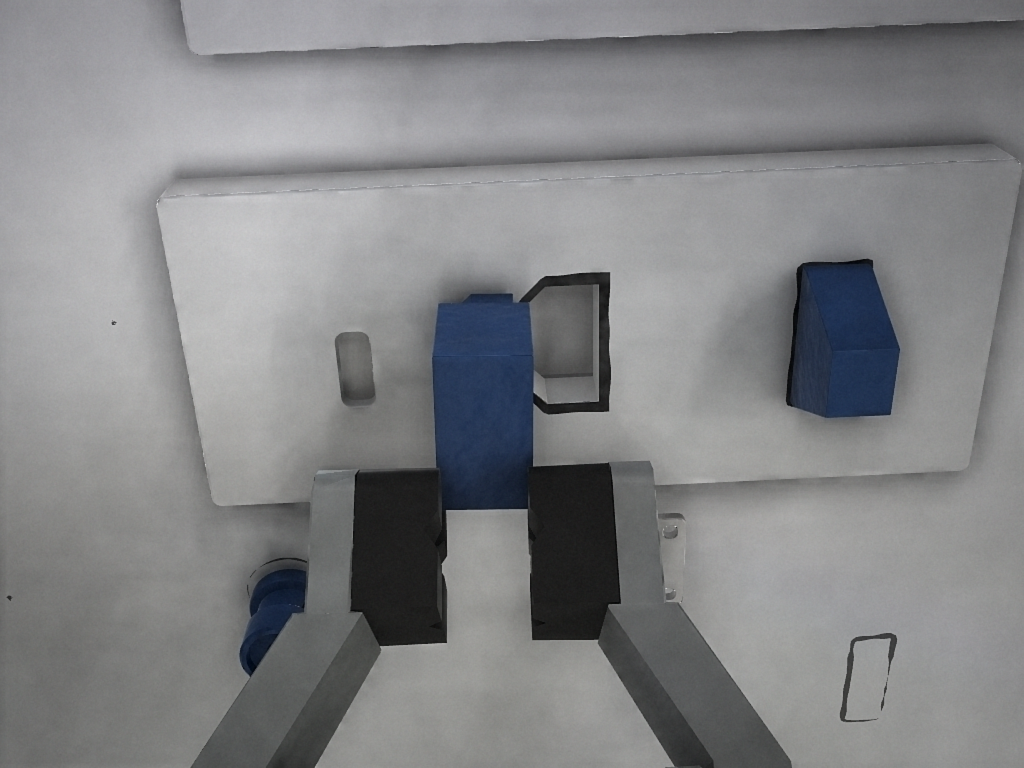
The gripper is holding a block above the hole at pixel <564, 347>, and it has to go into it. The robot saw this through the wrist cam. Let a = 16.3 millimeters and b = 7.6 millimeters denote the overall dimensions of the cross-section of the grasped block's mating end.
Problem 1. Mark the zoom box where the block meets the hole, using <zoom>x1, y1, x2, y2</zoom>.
<zoom>260, 190, 700, 630</zoom>
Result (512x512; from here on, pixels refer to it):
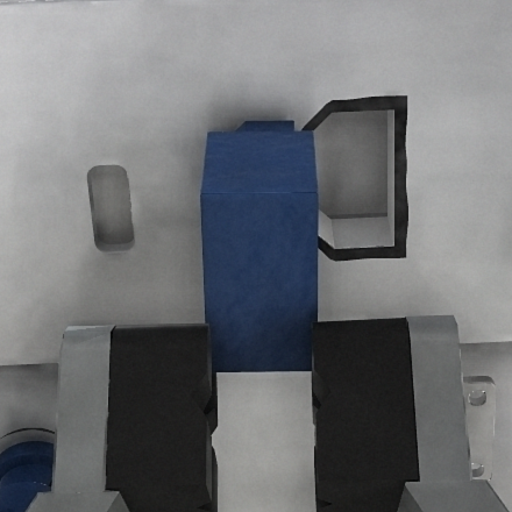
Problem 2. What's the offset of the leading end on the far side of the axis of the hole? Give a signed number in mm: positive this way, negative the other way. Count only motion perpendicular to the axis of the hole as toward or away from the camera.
-1.5
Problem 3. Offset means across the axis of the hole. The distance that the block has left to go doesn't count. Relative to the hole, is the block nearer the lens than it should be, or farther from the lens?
Nearer
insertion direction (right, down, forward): [-0.03, -0.46, 0.89]
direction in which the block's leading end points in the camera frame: [-0.02, -0.44, 0.90]
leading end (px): [262, 184]
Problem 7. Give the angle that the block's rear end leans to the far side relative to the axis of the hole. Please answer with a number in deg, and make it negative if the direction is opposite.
-1
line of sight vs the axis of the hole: 26°
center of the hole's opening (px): [354, 182]
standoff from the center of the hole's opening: 1.1 mm
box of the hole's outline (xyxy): [312, 110, 395, 250]
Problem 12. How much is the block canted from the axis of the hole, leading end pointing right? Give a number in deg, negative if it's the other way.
1
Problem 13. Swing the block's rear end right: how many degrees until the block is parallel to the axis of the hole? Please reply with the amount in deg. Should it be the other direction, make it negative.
1
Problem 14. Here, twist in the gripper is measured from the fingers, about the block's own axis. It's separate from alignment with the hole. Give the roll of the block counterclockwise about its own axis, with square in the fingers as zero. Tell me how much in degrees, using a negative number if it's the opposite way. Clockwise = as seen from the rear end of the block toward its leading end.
-1
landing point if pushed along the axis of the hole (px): [262, 180]
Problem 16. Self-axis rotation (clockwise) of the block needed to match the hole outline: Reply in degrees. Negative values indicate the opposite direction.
-2
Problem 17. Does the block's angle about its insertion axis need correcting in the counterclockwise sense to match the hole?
Yes.
